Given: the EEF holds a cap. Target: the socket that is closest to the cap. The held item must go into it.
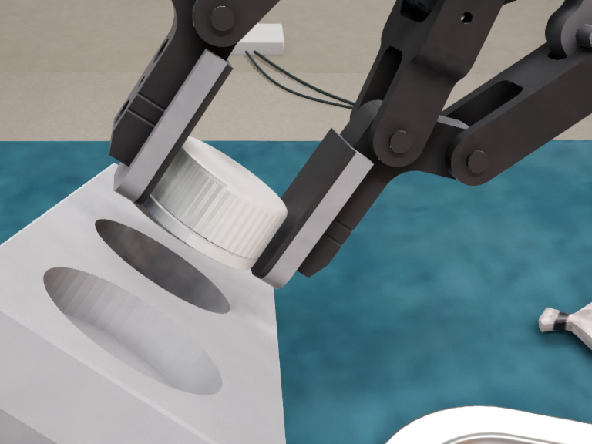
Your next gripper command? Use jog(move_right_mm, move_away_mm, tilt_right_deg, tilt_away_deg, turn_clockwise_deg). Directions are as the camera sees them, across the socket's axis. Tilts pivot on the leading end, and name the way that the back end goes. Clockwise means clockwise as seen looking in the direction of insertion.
jog(-1.1, 3.1, 0, 4, 0)

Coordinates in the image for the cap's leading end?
[194, 228]

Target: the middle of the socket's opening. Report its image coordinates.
[163, 265]

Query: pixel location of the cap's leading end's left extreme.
[137, 188]

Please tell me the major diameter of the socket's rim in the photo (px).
161 px

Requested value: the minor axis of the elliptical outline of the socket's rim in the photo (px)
37 px

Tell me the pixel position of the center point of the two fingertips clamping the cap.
[211, 207]

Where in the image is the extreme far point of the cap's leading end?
[203, 215]

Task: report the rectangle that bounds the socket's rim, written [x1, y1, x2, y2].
[95, 219, 230, 313]

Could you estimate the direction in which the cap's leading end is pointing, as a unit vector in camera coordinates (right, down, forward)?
[-0.57, 0.80, 0.18]

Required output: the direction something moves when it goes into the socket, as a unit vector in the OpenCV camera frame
[-0.57, 0.81, 0.11]

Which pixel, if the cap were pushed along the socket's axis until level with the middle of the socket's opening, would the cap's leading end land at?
[166, 270]
